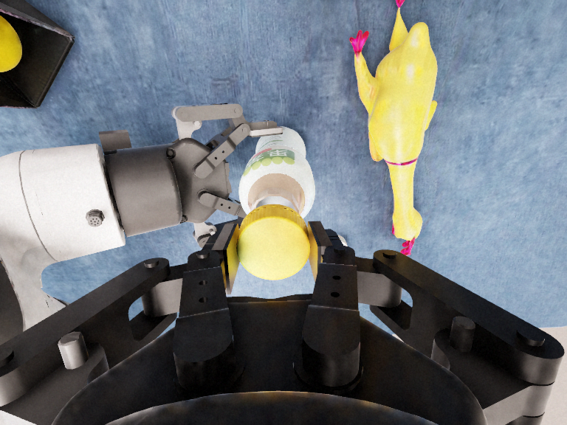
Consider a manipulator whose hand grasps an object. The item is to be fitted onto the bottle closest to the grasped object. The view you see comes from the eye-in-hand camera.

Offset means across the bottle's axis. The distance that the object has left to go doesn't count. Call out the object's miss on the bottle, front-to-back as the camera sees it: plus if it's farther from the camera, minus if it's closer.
-3.1 mm
